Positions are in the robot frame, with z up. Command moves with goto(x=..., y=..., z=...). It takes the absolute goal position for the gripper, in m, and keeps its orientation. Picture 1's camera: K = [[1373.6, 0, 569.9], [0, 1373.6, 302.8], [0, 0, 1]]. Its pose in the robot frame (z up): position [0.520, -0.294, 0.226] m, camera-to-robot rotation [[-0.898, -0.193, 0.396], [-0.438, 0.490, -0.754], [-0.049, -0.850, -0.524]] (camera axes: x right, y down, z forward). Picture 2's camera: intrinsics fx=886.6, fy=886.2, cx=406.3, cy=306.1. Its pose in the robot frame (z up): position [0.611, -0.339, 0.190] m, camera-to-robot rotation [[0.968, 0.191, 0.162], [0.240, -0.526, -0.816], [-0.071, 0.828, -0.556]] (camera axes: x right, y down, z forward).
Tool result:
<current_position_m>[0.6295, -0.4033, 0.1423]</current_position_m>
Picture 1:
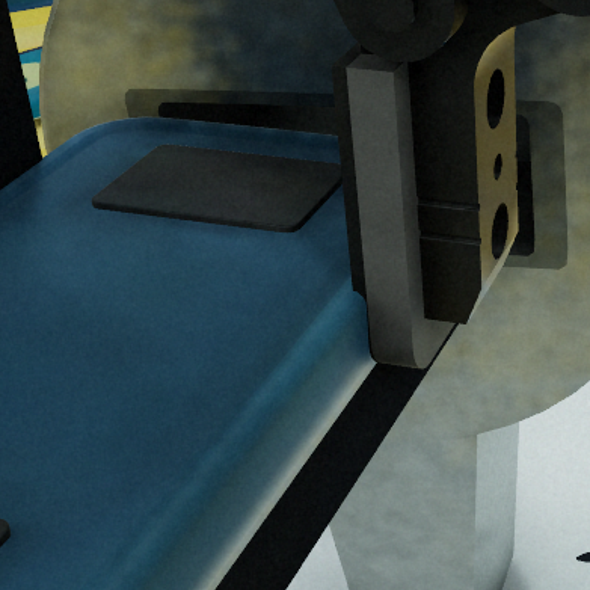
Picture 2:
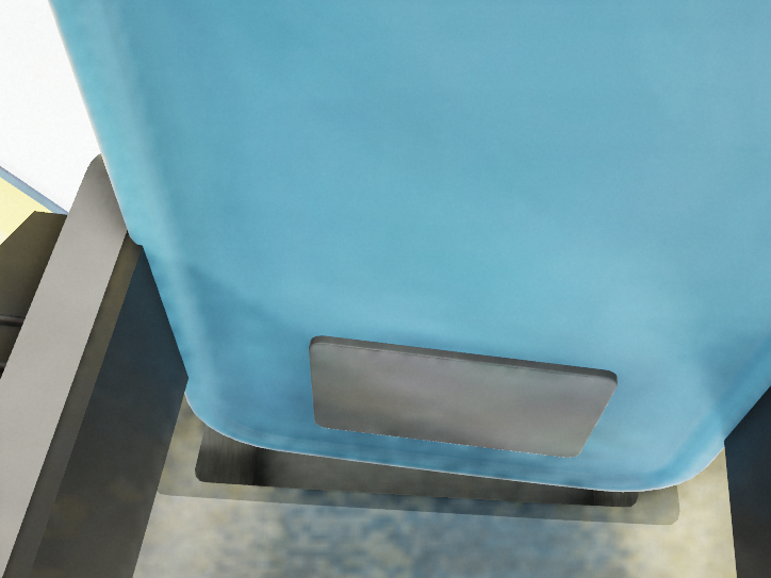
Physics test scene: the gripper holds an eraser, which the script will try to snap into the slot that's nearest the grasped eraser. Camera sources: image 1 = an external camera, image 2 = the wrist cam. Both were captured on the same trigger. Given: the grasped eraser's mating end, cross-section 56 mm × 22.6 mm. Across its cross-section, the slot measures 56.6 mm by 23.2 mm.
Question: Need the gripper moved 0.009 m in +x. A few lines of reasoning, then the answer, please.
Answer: Now at [0.6295, -0.4033, 0.1423]
Move by [0.0090, 0.0000, 0.0000]
x: 0.6295 + 0.0090 = 0.6385
y: -0.4033 + 0.0000 = -0.4033
z: 0.1423 + 0.0000 = 0.1423
So: goto(x=0.6385, y=-0.4033, z=0.1423)
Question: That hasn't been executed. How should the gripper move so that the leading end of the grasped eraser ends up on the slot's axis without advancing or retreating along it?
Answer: goto(x=0.6260, y=-0.4043, z=0.1401)
